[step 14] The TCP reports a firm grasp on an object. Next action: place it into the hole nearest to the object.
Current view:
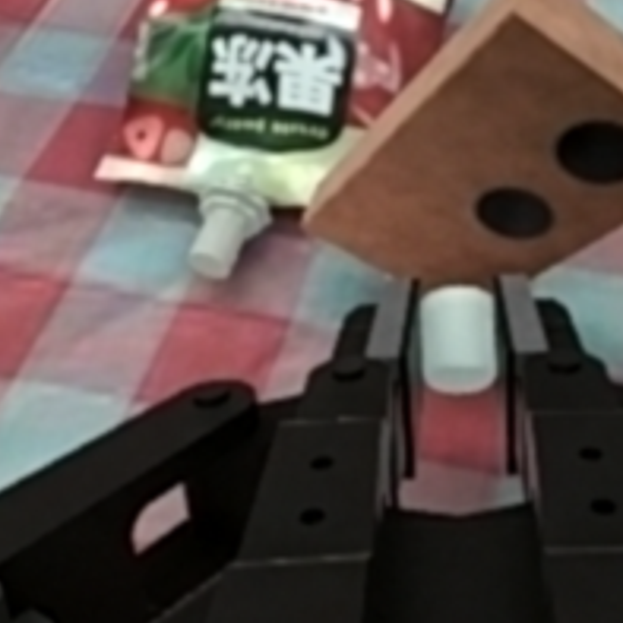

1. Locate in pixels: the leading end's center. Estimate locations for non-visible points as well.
(458, 305)
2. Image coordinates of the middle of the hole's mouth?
(513, 214)
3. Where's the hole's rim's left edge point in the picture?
(476, 206)
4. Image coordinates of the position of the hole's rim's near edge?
(519, 190)
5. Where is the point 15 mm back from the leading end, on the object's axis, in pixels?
(459, 375)
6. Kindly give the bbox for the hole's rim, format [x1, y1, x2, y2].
[476, 189, 551, 238]
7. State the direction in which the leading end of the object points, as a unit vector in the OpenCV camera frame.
[-0.02, -0.86, 0.52]
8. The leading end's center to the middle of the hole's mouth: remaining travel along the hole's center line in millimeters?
22.0 mm
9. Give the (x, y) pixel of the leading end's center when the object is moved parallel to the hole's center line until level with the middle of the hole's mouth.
(479, 218)
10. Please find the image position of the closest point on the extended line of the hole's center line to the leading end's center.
(494, 302)
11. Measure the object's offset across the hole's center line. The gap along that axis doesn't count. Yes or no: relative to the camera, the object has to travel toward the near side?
Yes
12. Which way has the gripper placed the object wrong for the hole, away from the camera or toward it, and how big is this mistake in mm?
Away from the camera, 3.9 mm.
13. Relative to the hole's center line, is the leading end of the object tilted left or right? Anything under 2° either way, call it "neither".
left
